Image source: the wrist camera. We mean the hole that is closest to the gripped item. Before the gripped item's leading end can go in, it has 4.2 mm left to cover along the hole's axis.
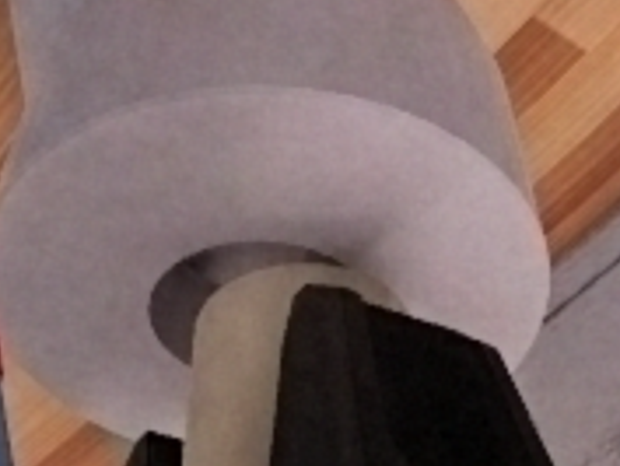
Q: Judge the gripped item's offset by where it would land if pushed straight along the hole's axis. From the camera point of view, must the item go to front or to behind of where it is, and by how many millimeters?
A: To behind, 2.4 mm
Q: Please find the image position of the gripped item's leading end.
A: x=303, y=333
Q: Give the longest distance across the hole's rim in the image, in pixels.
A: 227 px
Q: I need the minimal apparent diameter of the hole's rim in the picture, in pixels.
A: 143 px
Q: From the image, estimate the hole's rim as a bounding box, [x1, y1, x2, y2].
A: [148, 241, 375, 384]
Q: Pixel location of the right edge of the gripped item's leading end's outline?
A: x=411, y=333
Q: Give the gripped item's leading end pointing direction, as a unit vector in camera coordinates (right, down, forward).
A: [0.06, -0.55, 0.83]
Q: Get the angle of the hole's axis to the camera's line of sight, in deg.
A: 50.4 deg
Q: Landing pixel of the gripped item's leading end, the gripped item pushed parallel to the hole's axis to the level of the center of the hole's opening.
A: x=303, y=308
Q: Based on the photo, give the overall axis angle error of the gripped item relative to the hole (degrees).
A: 0.7 deg
